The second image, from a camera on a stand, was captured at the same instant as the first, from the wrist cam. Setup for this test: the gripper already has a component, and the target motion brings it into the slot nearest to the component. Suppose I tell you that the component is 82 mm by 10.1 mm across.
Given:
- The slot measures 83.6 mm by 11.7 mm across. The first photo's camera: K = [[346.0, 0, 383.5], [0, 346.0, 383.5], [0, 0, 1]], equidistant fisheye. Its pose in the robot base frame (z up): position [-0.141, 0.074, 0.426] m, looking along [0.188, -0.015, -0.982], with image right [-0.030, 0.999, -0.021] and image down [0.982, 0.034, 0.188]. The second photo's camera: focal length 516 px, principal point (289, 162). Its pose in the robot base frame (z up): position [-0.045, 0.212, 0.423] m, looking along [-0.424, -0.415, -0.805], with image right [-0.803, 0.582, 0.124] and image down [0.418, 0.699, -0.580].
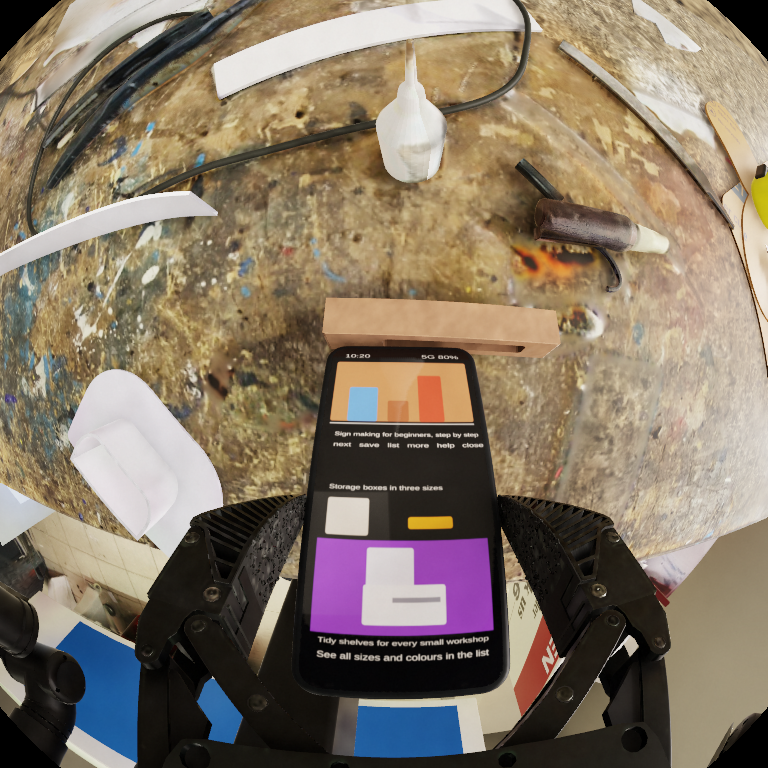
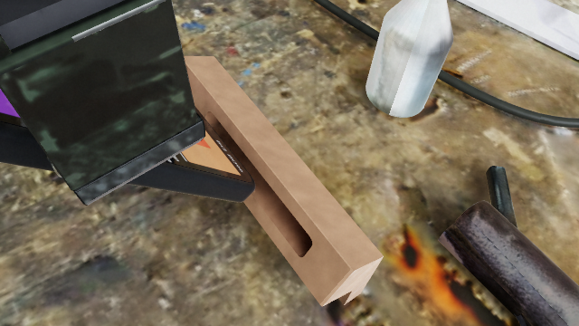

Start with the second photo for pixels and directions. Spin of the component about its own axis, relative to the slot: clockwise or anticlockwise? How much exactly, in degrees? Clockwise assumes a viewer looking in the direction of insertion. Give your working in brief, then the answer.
Across its leading end, its midline runs from (201, 143) to (214, 128)
Matched to the slot, that would run from (201, 143) to (214, 129)
So it's rolled about 0°
=> 0°
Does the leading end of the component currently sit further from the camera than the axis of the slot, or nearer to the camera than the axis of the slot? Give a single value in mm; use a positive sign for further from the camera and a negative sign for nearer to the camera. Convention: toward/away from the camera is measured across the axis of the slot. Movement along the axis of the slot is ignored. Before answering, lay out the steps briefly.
The second photo: leading end at (208, 136), slot at (252, 179)
The first photo: leading end at (400, 350), slot at (455, 345)
Let g be the gap along the axis, d the offset away from the second photo's camera, and s the offset downward in the second photo
s ≈ -23.0 mm
In the second photo it looks 16.1 mm out along the axis: 0.74 g + 0.67 d + 0.04 s = 16.1
In the first photo it looks -31.2 mm across the axis (right is positive): -0.78 d + 0.63 s = -31.2
Solving: g = 3.6 mm, d = 21.4 mm
=> +21.4
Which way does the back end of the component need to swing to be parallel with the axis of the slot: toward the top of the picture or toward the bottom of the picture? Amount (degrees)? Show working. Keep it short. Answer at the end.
Leading end at (208, 136)
10 mm back along its center line: (195, 131)
If it were straight, that would be at (190, 138)
The difference has a component of 5.4 px toward the top of the picture
At about 2.2 px/mm, that's 5.4 / 2.2 = 2.5 mm
Its back end leans asin(2.5 / 10) = 14° that way, so its leading end points toward the bottom of the picture
=> 14° down
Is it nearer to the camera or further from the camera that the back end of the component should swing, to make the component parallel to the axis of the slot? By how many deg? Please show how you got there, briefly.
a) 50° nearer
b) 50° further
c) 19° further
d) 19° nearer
Leading end at (208, 136)
10 mm back along its center line: (195, 131)
If it were straight, that would be at (190, 138)
The difference has a component of 4.3 px nearer to the camera
At about 1.33 px/mm, that's 4.3 / 1.33 = 3.2 mm
Its back end leans asin(3.2 / 10) = 19° that way, so its leading end points further from the camera
=> c
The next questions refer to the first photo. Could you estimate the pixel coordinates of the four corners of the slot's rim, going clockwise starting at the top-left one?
(382, 339), (526, 346), (519, 352), (382, 346)
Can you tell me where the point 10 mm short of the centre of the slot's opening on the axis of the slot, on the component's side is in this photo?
(456, 362)
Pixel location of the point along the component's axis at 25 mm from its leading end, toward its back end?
(401, 385)
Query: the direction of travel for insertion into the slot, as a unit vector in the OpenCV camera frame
[0.04, -0.97, 0.25]
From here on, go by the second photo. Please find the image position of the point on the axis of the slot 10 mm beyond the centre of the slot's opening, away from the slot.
(235, 183)
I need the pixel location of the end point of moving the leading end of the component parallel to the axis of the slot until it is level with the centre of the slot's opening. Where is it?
(214, 135)
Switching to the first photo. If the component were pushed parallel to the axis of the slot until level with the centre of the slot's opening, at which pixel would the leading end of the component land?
(401, 344)
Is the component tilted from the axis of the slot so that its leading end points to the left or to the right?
left
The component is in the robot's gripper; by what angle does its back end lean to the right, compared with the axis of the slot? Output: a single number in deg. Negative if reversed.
+4
